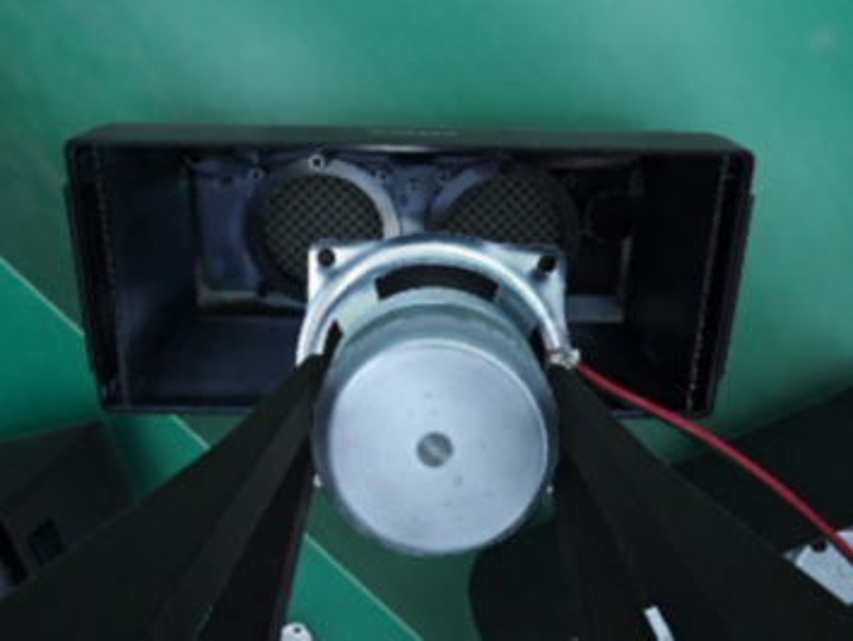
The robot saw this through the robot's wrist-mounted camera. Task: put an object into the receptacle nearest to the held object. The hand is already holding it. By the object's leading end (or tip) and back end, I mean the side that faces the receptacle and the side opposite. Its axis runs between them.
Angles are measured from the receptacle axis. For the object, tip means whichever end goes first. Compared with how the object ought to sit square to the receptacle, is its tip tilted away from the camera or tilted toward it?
Away from the camera
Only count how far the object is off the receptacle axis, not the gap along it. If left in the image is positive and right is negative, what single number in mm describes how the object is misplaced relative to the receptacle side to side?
-6.7 mm
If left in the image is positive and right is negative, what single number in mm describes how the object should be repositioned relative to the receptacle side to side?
+6.7 mm
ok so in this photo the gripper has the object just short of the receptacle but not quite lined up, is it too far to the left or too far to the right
too far to the right
